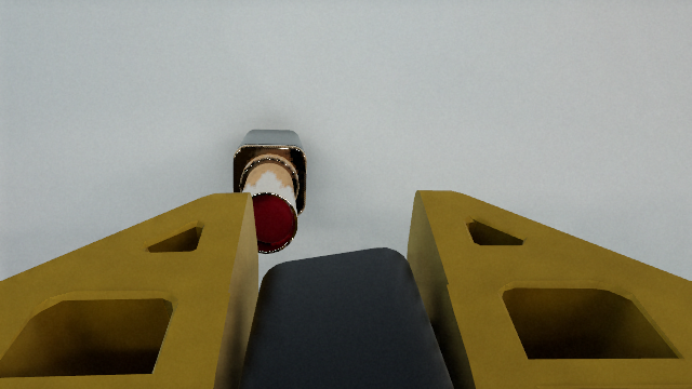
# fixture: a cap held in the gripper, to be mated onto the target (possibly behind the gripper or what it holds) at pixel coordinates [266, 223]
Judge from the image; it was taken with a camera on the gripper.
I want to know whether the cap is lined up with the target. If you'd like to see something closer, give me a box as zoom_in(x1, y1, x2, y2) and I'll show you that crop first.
zoom_in(120, 79, 430, 389)
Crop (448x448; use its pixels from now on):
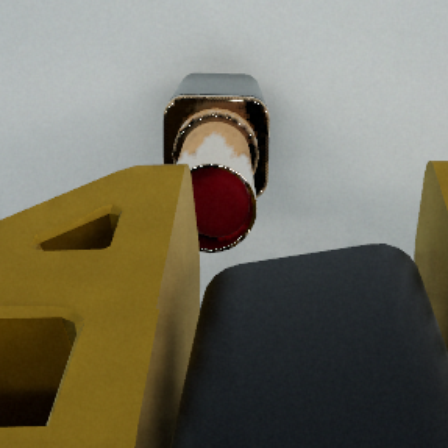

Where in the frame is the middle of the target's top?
(211, 208)

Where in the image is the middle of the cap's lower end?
(321, 354)

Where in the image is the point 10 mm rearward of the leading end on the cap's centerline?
(327, 434)

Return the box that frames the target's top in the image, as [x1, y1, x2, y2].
[163, 162, 257, 254]

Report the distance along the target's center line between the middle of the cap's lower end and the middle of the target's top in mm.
Can't tell exactly when looking along the axis: roughly 28 to 39 mm. A side view would help.

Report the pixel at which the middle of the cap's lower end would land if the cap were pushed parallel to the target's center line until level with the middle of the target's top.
(291, 240)

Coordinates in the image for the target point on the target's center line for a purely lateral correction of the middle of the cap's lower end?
(202, 309)

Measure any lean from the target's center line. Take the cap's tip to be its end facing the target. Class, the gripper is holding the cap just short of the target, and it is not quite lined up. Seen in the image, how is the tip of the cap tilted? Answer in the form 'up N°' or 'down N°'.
up 6°

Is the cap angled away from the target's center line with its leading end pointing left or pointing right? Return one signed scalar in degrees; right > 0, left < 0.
4

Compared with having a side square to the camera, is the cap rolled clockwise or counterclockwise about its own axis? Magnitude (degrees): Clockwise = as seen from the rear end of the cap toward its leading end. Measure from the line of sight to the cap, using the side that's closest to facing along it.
counterclockwise, 5°

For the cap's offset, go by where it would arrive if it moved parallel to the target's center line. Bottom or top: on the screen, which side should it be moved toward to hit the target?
top

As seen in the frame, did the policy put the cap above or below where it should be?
Below

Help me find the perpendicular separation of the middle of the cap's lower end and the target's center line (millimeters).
8.7 mm
